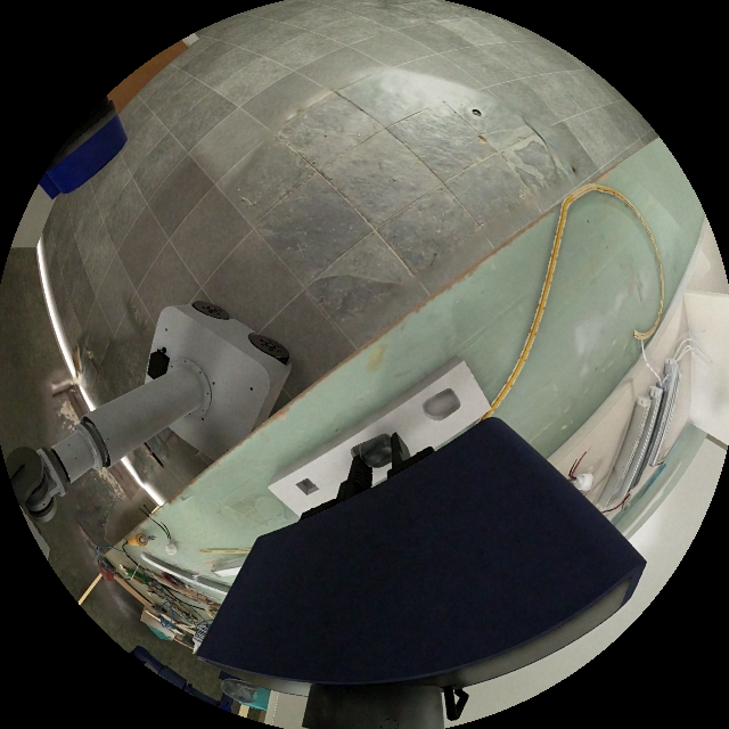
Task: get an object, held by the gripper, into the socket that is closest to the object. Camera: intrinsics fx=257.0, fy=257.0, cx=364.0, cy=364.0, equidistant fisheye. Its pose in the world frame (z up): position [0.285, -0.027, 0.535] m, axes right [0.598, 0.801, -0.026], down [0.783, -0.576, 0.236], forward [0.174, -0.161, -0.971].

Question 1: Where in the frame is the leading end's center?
[377, 445]

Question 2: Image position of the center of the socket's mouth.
[368, 452]

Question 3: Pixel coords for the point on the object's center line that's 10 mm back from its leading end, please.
[379, 454]

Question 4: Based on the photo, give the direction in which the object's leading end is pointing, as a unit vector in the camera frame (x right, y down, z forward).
[-0.07, -0.34, 0.94]

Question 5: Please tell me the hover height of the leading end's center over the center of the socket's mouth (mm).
8

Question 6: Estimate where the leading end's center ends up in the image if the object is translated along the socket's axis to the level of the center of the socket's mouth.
[377, 440]

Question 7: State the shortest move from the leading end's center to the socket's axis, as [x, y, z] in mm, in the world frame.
[4.8, -12.1, 0.0]

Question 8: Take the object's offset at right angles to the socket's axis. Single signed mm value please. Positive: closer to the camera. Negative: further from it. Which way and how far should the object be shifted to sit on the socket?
-11

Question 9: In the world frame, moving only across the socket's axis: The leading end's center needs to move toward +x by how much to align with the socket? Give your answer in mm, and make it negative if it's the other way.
5

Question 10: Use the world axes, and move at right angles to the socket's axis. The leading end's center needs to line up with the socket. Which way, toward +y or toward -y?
-y

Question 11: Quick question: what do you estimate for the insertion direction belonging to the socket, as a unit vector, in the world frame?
[0.00, 0.00, -1.00]

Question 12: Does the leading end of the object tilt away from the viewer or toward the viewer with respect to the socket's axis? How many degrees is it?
6 deg toward

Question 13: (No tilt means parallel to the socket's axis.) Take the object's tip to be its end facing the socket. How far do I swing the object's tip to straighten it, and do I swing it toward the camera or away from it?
6°, away from the camera

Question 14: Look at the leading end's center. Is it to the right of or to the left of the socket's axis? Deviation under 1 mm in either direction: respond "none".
Right

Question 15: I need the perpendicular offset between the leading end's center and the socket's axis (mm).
13
